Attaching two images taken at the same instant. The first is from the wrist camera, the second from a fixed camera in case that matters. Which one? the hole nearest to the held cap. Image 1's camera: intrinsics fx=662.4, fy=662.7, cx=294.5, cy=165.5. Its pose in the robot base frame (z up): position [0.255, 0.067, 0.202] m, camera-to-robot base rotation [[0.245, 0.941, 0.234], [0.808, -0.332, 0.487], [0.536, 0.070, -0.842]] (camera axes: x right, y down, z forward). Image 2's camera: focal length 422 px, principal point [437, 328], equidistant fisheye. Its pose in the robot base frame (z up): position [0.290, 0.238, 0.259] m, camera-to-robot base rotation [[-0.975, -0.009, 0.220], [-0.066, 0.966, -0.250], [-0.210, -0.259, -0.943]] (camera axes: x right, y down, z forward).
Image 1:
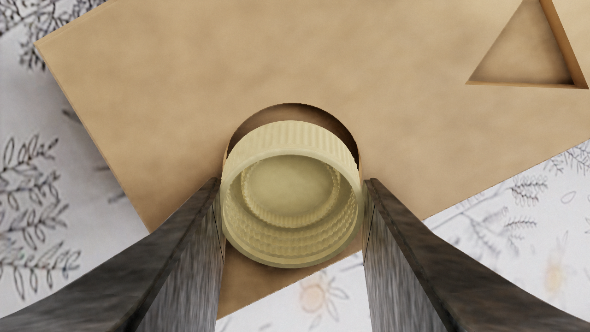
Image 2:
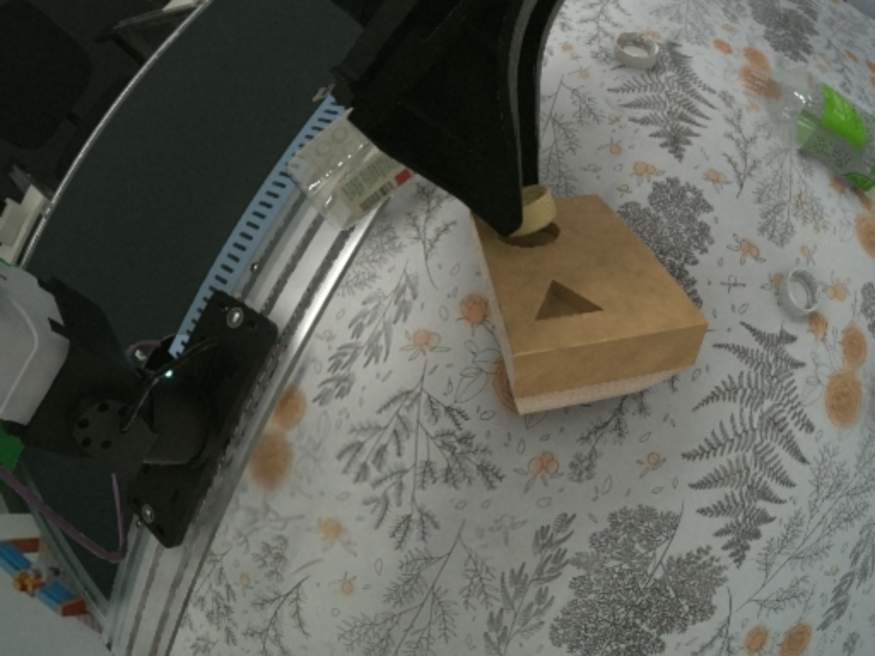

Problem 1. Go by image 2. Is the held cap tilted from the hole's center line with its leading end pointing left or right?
Right
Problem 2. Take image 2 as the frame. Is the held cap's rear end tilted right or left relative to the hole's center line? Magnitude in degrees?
17° left
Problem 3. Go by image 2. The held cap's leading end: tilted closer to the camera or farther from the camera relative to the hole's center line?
Closer
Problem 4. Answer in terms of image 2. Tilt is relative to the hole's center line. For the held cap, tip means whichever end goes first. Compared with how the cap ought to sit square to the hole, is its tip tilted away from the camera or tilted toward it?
Toward it
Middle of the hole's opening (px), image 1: [292, 172]
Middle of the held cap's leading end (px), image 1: [290, 176]
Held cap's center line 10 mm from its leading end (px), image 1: [290, 202]
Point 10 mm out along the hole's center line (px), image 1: [291, 184]
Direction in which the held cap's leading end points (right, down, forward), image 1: [0.00, -0.53, 0.85]
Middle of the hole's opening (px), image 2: [527, 231]
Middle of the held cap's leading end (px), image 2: [528, 222]
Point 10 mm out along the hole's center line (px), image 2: [527, 212]
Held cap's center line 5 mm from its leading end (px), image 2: [524, 213]
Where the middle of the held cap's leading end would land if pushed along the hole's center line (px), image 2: [528, 230]
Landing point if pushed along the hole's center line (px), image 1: [290, 171]
